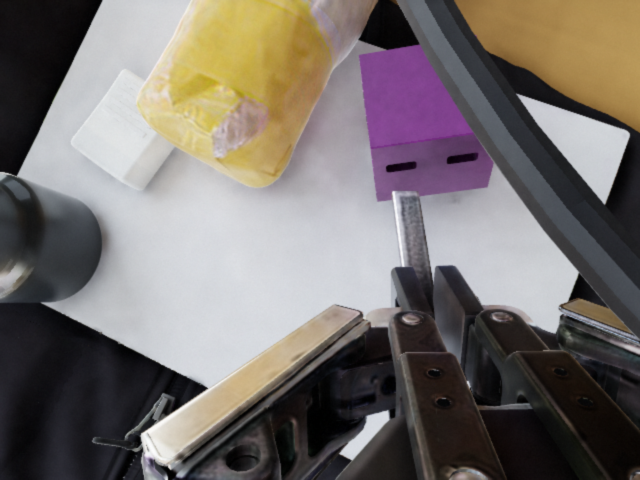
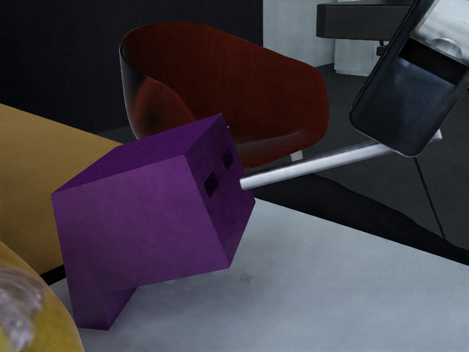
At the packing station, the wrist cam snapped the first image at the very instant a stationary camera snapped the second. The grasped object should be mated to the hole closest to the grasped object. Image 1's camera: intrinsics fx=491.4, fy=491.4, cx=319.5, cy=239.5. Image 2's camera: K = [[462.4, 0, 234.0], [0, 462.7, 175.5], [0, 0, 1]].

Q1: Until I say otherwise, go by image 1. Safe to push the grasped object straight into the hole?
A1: Not yet. Twist the grasped object 13° anticlockwise, as seen from its tail end. Shift the grasped object 2 mm toward the viewer. Then push it straight in.
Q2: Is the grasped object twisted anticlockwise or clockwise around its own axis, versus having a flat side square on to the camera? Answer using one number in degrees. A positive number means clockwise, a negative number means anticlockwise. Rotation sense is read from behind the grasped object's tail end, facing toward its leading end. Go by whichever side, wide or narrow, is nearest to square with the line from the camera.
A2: +16
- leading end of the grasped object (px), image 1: x=404, y=192
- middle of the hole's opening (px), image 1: x=401, y=167
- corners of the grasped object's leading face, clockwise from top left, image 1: x=392, y=189, x=419, y=189, x=416, y=194, x=390, y=195
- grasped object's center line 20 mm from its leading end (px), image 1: x=411, y=237
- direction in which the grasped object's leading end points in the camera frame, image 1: [-0.04, -0.89, 0.45]
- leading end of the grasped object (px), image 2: x=244, y=182
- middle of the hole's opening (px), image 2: x=211, y=184
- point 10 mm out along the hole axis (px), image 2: x=239, y=176
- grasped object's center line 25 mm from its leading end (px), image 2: x=320, y=161
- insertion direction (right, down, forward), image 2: [-0.92, 0.25, 0.32]
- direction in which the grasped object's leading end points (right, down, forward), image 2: [-0.91, 0.24, 0.33]
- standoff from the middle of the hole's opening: 11 mm
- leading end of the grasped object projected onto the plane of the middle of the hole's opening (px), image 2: x=213, y=190
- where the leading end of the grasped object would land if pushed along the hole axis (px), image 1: x=401, y=170
